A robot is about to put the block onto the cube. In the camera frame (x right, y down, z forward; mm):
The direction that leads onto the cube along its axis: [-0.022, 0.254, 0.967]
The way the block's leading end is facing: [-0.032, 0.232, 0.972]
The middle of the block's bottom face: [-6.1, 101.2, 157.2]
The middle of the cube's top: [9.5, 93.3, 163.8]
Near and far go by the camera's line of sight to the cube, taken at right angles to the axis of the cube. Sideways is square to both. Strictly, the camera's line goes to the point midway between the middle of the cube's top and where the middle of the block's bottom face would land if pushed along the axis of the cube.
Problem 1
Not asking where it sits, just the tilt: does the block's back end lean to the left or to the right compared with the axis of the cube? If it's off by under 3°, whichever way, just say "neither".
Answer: neither

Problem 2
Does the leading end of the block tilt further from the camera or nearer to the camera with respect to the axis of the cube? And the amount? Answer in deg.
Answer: 1.4° nearer

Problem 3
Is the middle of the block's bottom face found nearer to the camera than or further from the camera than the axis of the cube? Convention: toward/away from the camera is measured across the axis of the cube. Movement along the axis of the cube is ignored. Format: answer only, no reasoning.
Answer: further

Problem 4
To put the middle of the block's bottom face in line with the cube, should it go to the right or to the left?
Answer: right
